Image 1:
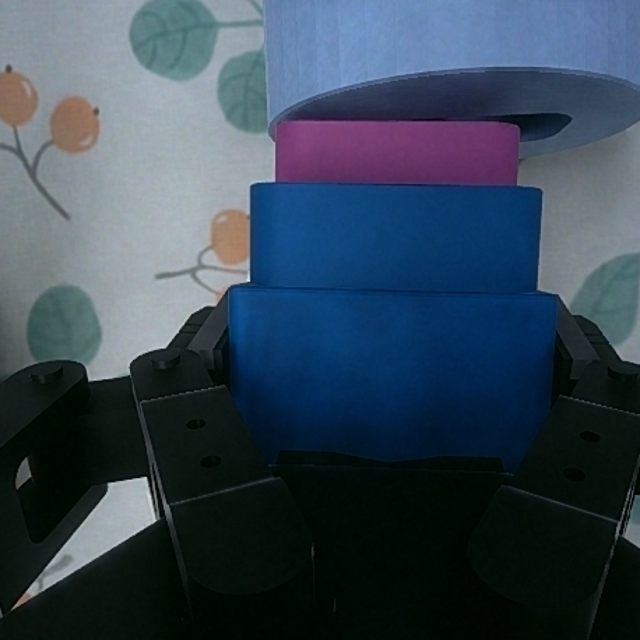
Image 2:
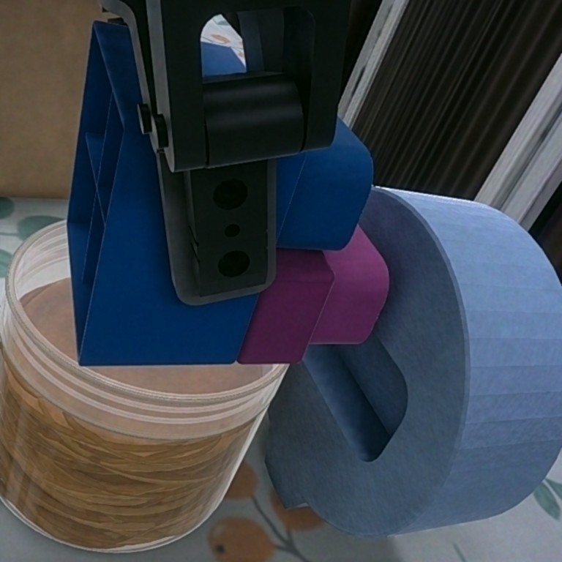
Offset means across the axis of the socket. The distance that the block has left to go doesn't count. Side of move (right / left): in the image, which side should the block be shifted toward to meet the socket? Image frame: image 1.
Right

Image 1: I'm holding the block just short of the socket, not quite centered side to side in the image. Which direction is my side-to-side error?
Leftward.

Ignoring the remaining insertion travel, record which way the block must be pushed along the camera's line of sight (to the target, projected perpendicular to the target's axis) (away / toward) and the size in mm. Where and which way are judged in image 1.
Away, 27.2 mm

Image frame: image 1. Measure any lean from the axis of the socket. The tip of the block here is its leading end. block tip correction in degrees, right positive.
-4

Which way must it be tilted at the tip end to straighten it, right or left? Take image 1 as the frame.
left

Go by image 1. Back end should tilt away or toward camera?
toward

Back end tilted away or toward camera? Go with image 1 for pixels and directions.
away
